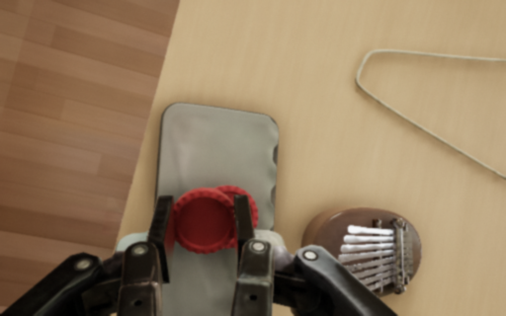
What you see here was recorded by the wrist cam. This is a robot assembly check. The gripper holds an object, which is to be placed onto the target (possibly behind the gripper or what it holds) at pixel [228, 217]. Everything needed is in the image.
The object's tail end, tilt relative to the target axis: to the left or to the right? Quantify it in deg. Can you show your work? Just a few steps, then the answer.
Leading end at (204, 218)
10 mm back along its center line: (203, 226)
If it were straight, that would be at (207, 220)
The difference has a component of 4.0 px to the left
At about 2.16 px/mm, that's 4.0 / 2.16 = 1.9 mm
Its tail end leans asin(1.9 / 10) = 11° that way, so its leading end points to the right
Answer: 11 deg left

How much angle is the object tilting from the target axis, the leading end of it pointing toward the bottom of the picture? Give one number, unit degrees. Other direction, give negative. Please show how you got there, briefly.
Leading end at (204, 218)
10 mm back along its center line: (203, 226)
If it were straight, that would be at (207, 220)
The difference has a component of 5.7 px toward the bottom of the picture
At about 2.18 px/mm, that's 5.7 / 2.18 = 2.6 mm
Its tail end leans asin(2.6 / 10) = 15° that way, so its leading end points toward the top of the picture
Answer: -15
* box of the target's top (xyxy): [196, 185, 258, 249]
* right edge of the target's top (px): (258, 216)
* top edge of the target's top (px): (228, 185)
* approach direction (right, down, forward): [-0.28, 0.04, 0.96]
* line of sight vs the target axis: 14 deg
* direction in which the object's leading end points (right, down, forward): [-0.08, -0.23, 0.97]
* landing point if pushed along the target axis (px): (202, 217)
